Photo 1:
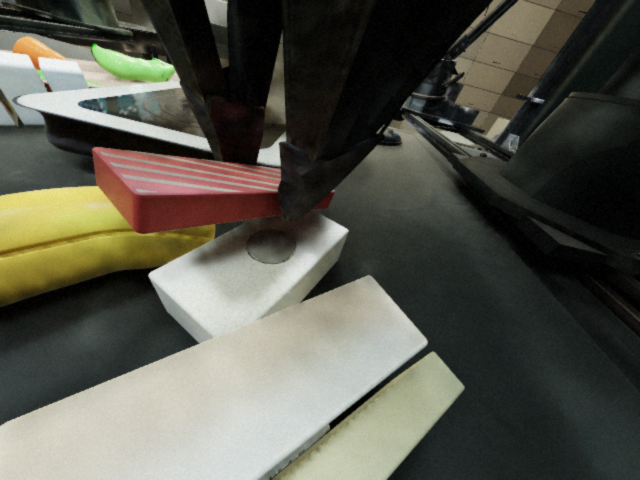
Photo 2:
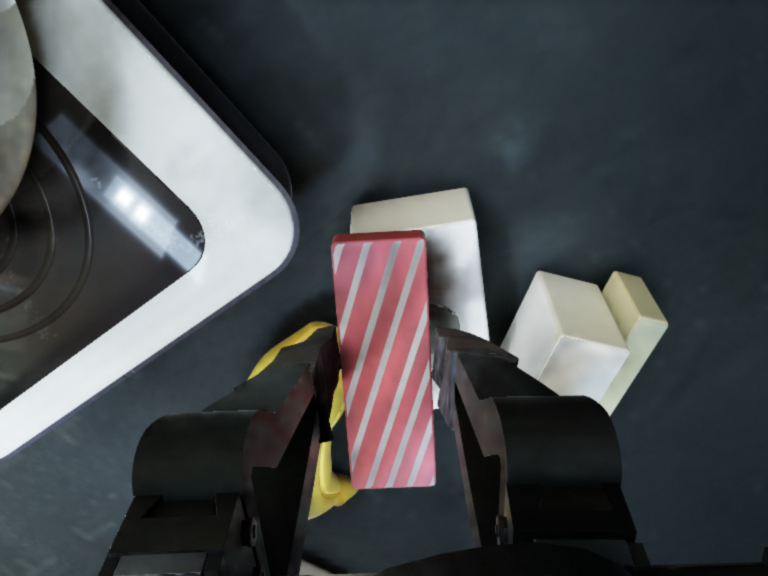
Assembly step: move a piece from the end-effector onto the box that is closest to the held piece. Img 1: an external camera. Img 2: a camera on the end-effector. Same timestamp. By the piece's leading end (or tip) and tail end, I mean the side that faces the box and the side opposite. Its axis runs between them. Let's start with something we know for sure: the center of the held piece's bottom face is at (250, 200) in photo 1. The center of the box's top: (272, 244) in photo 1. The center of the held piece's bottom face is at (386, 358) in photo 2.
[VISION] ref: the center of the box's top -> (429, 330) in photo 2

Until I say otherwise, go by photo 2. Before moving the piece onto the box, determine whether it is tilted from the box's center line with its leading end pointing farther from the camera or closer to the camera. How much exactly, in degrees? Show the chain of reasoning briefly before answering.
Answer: Leading end at (386, 358)
10 mm back along its center line: (386, 373)
If it were straight, that would be at (387, 381)
The difference has a component of 7.4 px closer to the camera
At about 2.75 px/mm, that's 7.4 / 2.75 = 2.7 mm
Its tail end leans asin(2.7 / 10) = 16° that way, so its leading end points farther from the camera
Final answer: Farther, 16°
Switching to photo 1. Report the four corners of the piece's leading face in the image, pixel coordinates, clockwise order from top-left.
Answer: (94, 183), (293, 187), (328, 208), (137, 236)
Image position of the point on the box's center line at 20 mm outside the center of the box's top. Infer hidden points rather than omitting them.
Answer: (275, 199)
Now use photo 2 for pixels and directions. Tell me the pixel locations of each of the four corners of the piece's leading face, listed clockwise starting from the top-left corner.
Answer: (333, 233), (424, 228), (434, 469), (353, 472)
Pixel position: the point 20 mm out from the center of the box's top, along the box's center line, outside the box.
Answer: (433, 374)
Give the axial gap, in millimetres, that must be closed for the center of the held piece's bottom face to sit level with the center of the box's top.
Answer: 12.5 mm
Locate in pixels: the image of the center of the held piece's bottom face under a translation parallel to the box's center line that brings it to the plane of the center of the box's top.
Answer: (386, 331)
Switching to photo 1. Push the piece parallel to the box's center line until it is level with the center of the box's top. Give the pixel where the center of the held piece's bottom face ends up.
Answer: (251, 226)
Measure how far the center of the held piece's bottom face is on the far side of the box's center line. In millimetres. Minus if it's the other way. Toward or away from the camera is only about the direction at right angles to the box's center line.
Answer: 10.3
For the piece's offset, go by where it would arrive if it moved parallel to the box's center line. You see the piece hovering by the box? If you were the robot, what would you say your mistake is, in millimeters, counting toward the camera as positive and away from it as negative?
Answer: -10.3 mm
